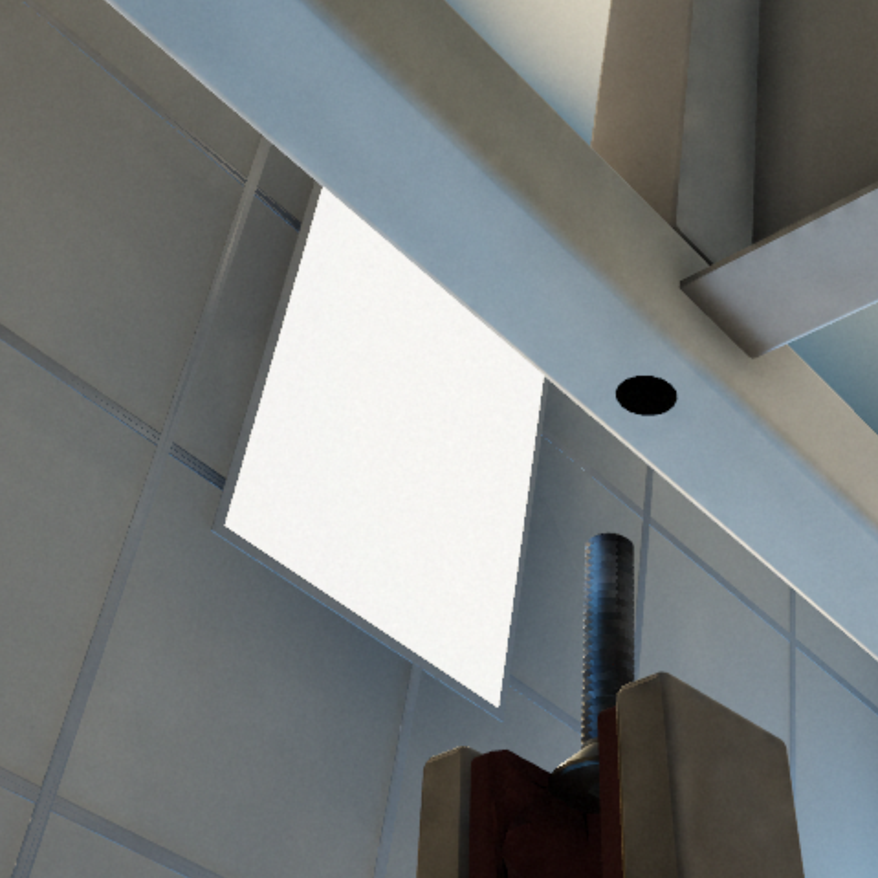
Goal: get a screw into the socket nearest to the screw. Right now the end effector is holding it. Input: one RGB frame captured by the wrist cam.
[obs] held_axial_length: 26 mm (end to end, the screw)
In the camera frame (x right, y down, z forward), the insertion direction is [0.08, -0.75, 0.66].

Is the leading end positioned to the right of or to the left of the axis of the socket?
Left
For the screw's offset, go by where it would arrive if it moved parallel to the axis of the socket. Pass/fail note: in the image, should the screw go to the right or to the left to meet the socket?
To the right
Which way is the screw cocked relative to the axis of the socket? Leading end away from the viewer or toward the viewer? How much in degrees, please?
Toward, 0.8°
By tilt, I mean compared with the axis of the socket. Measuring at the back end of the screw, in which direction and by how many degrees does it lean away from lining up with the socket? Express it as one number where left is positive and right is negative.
-4.5°
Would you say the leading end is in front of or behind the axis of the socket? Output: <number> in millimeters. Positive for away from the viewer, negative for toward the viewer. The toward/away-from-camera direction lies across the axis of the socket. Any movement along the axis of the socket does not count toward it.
2.0
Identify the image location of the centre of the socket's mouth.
(646, 395)
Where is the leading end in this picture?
(609, 542)
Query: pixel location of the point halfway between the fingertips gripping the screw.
(603, 757)
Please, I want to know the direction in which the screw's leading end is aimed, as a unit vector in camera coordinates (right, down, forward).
[0.01, -0.76, 0.65]
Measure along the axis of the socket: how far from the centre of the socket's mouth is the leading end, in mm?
17.4 mm
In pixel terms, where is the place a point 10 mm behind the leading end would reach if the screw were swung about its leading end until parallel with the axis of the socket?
(600, 630)
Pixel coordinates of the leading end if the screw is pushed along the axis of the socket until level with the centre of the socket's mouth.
(623, 406)
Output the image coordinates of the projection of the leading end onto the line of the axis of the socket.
(634, 532)
